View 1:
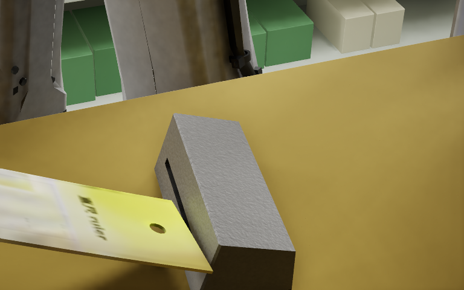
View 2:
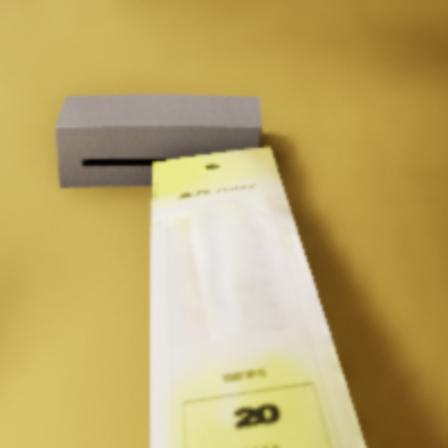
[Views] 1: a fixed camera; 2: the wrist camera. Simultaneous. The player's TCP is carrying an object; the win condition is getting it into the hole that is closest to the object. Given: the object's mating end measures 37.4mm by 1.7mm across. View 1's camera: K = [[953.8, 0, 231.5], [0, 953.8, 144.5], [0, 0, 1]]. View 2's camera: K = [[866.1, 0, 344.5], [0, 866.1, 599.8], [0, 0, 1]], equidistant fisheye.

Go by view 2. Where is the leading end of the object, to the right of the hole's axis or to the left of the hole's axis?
right
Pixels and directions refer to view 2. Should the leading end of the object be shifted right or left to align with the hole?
left
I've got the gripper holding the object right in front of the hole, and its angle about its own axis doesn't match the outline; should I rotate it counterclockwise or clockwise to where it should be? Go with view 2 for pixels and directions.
Rotate it 9° clockwise.
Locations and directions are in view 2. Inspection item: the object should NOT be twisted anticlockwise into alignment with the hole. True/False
True
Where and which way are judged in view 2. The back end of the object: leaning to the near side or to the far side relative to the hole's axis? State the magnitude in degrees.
near side, 10 deg
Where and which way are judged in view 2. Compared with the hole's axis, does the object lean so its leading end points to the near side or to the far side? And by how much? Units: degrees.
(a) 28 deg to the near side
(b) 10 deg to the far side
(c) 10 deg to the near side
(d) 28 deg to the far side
b
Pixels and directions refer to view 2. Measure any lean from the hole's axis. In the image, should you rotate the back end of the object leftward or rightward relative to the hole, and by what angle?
Leftward, 2°
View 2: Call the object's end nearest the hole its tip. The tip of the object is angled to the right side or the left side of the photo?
It is angled to the left side.
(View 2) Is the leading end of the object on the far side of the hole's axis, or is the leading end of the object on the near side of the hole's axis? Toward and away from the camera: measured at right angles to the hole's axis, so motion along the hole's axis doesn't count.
near side
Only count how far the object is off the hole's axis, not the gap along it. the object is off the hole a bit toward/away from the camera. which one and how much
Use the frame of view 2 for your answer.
toward, 5 mm
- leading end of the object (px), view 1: [190, 235]
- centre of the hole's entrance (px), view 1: [177, 197]
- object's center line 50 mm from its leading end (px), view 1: [29, 204]
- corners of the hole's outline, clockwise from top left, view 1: [167, 156], [192, 234], [189, 241], [164, 163]
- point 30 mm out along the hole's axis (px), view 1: [84, 188]
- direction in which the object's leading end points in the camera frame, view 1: [0.84, 0.21, 0.50]
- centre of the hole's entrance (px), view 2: [141, 162]
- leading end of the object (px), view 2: [211, 155]
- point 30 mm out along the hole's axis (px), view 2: [134, 210]
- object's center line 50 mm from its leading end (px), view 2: [220, 215]
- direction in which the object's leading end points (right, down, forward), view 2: [-0.17, -0.75, 0.64]
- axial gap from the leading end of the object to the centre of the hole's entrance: 0.002 m
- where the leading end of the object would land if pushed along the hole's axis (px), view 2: [211, 152]
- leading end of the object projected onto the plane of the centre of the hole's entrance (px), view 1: [197, 235]
